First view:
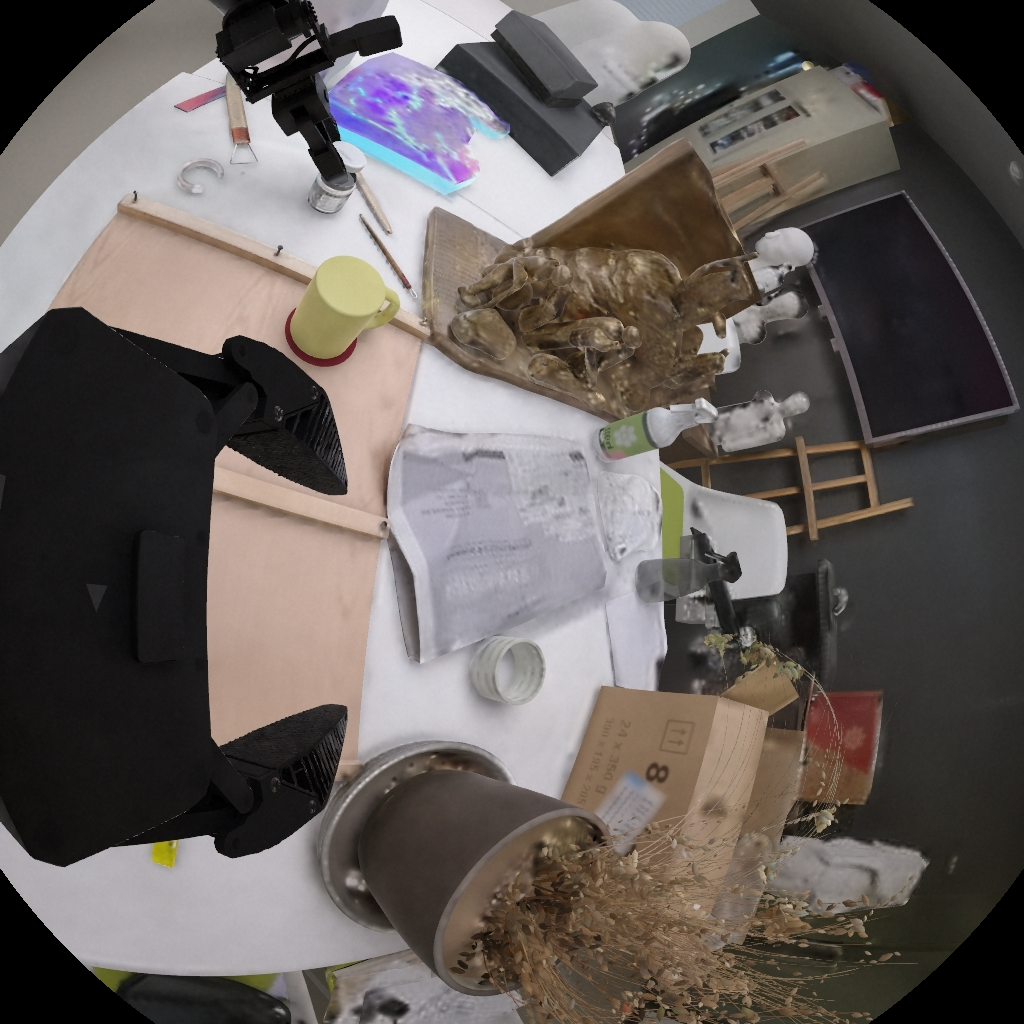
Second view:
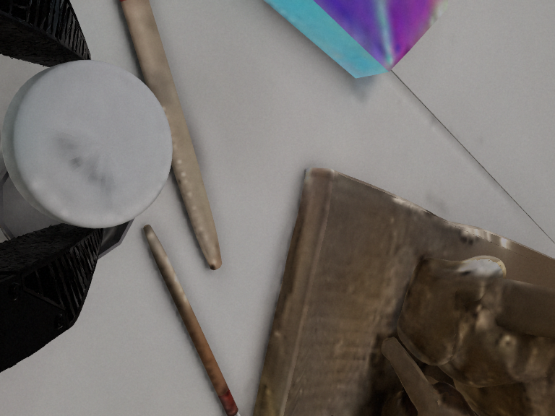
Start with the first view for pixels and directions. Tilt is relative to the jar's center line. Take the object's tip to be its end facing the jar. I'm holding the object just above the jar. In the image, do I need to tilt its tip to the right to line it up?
Yes
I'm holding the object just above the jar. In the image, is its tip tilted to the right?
No
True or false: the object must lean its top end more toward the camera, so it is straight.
True
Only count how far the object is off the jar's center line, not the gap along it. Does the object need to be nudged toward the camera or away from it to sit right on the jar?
Toward it
